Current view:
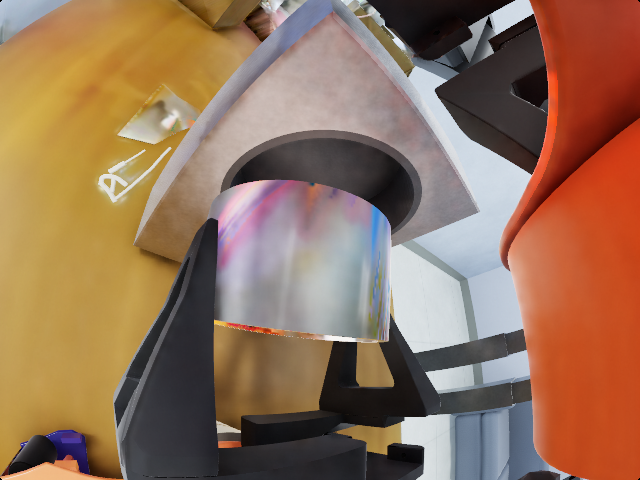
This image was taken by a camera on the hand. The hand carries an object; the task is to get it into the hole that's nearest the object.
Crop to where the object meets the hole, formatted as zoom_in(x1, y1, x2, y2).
zoom_in(70, 0, 460, 390)
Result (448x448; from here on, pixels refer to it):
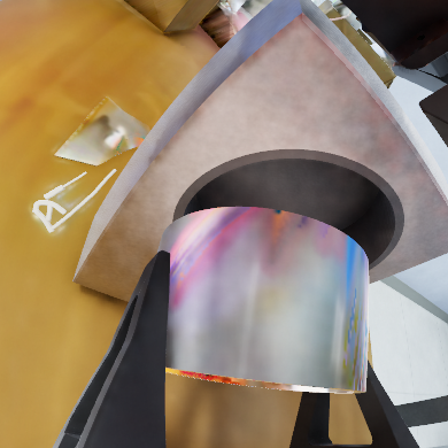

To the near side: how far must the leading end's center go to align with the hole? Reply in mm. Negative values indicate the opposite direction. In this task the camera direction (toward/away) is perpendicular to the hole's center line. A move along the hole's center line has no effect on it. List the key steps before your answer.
Leading end at (263, 265), hole at (289, 240)
Gap along the axis ≈ 7.2 mm
Pushed straight in, it lands at (263, 251)
Its miss has a component of 10.2 px to the far side
Scale that way ≈ 1.37 px/mm
Offset = 10.2 / 1.37 = 7.4 mm
Final answer: 7.4

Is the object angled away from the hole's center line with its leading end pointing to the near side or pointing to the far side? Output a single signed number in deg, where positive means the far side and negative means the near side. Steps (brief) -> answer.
Leading end at (263, 265)
30 mm back along its center line: (253, 339)
If it were straight, that would be at (262, 337)
The difference has a component of 2.9 px to the far side
At about 0.81 px/mm, that's 2.9 / 0.81 = 3.6 mm
Its rear end leans asin(3.6 / 30) = 7° that way, so its leading end points to the near side
Final answer: -7

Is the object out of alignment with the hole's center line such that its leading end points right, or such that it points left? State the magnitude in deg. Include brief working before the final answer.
Leading end at (263, 265)
30 mm back along its center line: (253, 339)
If it were straight, that would be at (262, 337)
The difference has a component of 9.1 px left
At about 2.7 px/mm, that's 9.1 / 2.7 = 3.4 mm
Its rear end leans asin(3.4 / 30) = 7° that way, so its leading end points right
Final answer: Right, 7°
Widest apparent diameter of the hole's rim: 214 px
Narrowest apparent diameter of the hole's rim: 129 px
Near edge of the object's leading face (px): (255, 207)
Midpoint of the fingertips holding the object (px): (261, 294)
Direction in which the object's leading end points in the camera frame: [0.09, -0.92, 0.37]
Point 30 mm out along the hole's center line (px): (291, 311)
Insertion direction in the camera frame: [-0.02, -0.88, 0.48]
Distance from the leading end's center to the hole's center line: 12.8 mm
